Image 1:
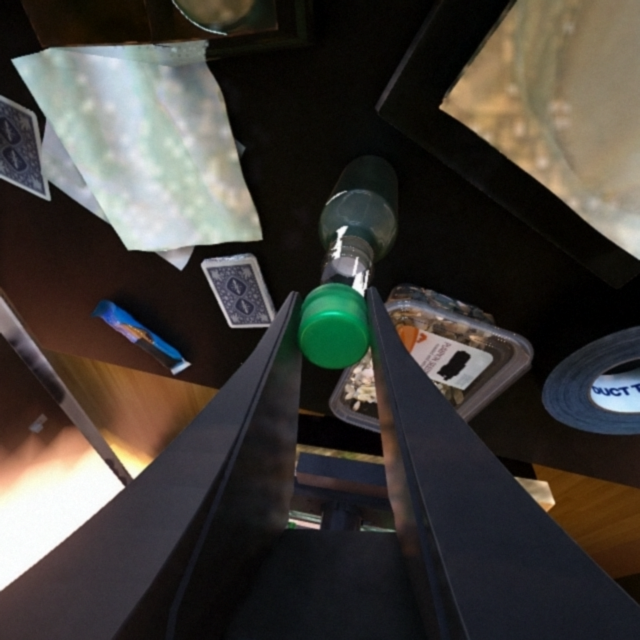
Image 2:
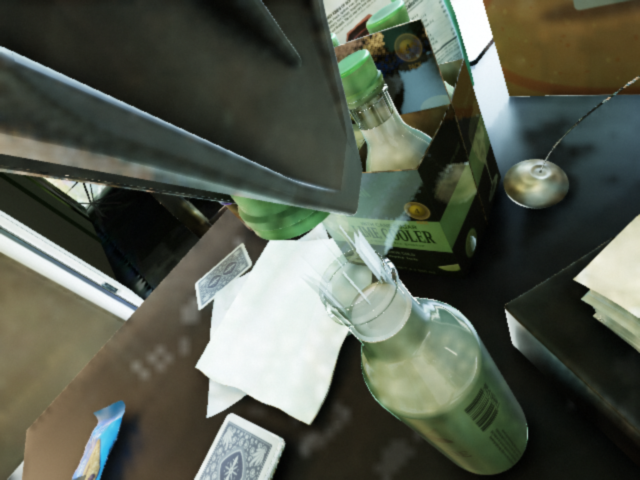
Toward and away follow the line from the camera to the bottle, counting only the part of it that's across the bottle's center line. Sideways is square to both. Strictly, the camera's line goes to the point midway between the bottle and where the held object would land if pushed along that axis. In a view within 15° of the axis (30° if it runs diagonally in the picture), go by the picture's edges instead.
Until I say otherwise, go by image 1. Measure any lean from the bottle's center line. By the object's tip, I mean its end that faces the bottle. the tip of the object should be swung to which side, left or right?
right
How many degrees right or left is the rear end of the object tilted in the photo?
6° right.
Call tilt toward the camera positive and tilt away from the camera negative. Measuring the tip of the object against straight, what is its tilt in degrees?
-7°
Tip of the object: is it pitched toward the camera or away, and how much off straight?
Away, 7°
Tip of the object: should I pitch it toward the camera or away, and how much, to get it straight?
Toward, 7°
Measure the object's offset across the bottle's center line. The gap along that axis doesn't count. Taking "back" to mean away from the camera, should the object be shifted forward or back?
back
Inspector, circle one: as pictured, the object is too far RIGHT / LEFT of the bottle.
Left
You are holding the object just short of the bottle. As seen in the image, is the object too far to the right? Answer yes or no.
No
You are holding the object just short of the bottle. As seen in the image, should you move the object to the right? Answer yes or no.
Yes
